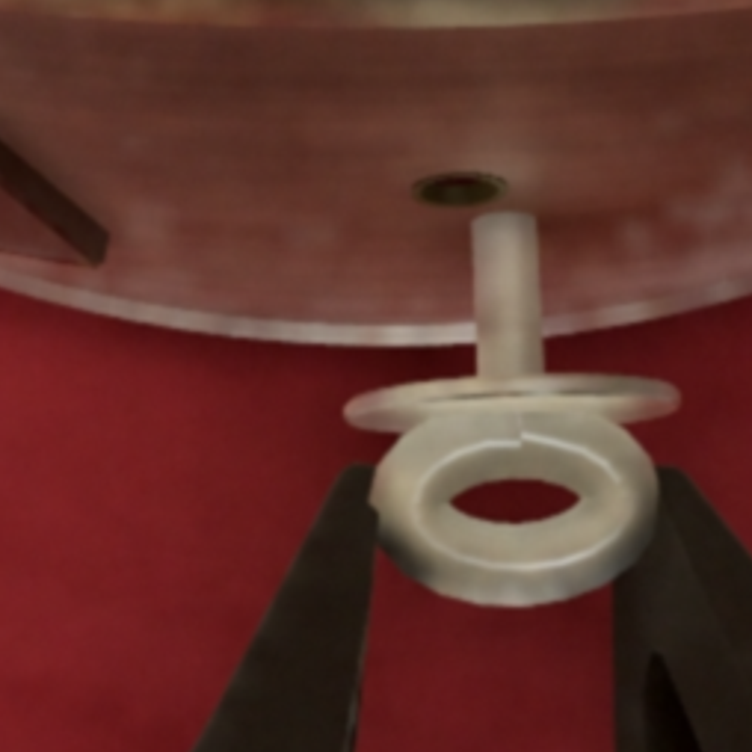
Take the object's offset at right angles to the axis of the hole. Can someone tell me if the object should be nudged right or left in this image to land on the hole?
It should be nudged left.

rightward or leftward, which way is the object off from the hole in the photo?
rightward

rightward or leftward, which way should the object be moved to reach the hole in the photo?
leftward

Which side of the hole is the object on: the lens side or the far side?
the far side

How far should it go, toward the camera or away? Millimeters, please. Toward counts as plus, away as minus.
+4 mm

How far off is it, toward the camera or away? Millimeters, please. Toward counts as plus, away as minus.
-4 mm
